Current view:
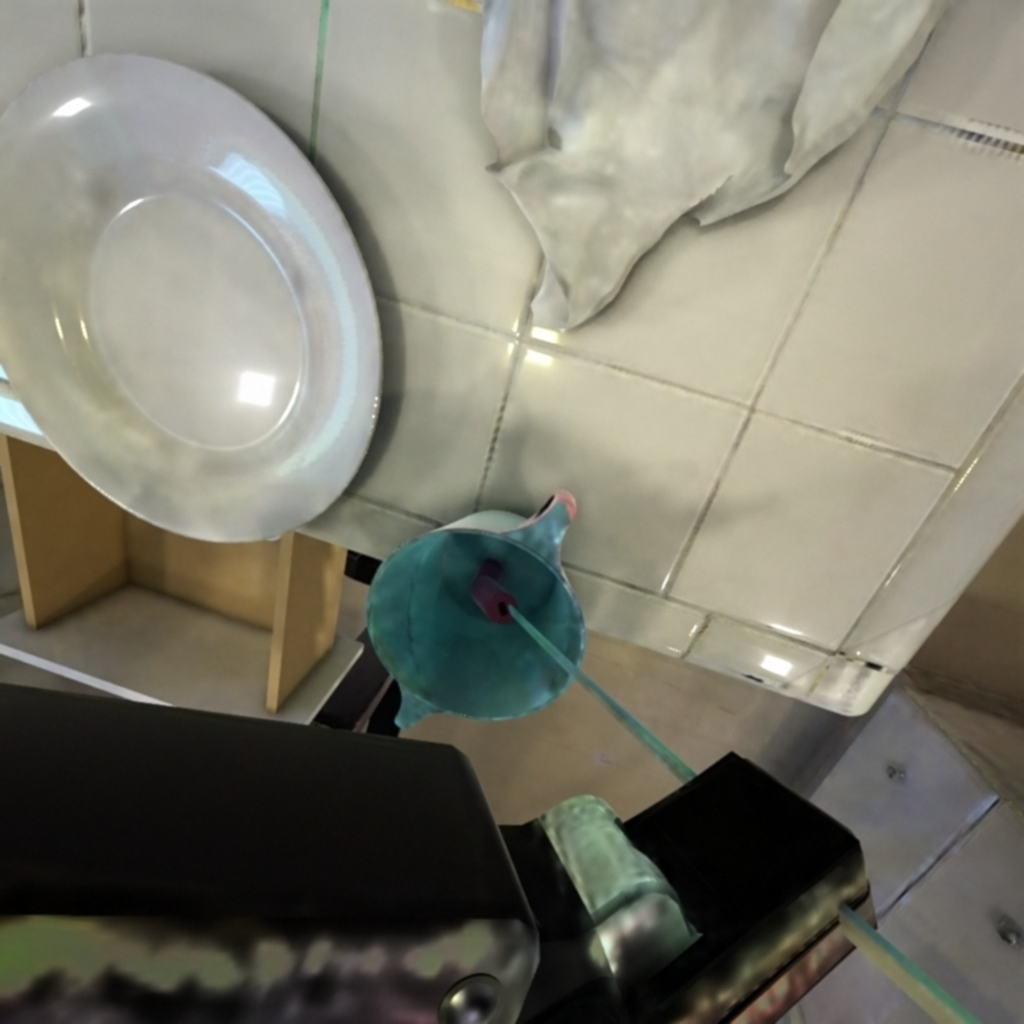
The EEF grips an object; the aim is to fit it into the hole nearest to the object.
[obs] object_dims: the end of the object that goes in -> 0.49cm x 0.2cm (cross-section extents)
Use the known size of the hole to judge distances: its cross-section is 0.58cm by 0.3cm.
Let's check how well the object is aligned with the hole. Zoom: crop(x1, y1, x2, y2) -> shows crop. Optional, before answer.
crop(460, 550, 560, 650)
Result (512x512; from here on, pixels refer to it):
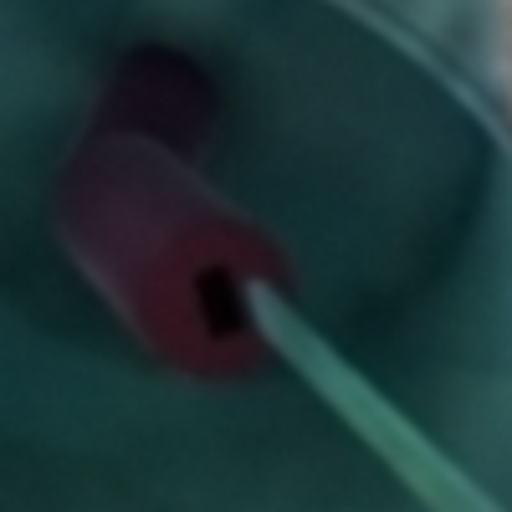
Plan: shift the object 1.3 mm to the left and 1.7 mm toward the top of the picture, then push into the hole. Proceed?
No. That move goes the wrong way. Turn the object 3 degrees clockwise, as seen from its back end. Shift the object 1.3 mm to the left and 1.7 mm toward the bottom of the picture. Then slide it straight in.
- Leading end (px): (260, 305)
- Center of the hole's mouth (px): (219, 302)
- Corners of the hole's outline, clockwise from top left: (193, 277), (225, 264), (245, 326), (213, 339)
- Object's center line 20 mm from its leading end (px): (344, 381)
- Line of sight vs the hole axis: 23 degrees
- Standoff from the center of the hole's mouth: 7.3 mm
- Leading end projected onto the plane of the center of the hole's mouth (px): (234, 281)
